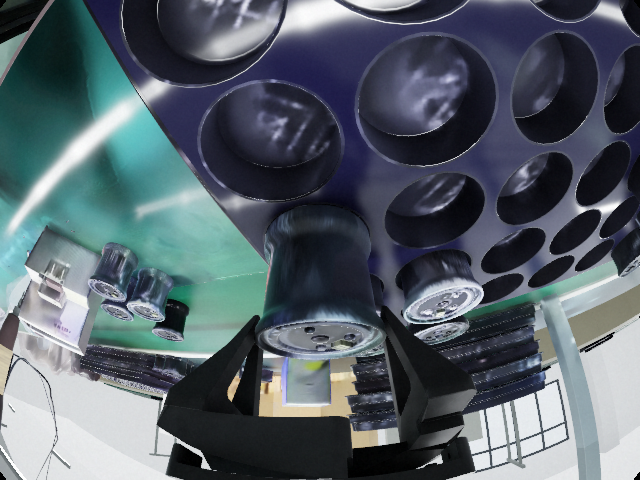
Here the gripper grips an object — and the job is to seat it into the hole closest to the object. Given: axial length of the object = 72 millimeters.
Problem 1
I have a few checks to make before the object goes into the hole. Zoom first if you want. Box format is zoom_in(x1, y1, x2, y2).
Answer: zoom_in(180, 90, 440, 350)
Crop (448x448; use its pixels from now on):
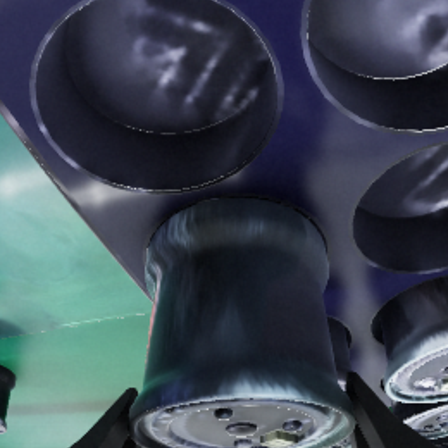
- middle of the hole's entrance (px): [237, 261]
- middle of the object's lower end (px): [236, 260]
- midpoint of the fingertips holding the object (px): [241, 393]
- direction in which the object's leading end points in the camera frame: [-0.03, -0.77, 0.63]
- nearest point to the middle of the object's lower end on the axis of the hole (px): [237, 265]
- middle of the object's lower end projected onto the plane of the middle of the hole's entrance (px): [236, 255]
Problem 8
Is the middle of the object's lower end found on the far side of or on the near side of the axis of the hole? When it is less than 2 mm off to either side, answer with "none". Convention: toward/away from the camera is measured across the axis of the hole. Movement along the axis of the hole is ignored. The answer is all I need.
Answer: near side
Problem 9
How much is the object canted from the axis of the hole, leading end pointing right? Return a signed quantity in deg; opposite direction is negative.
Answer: -1
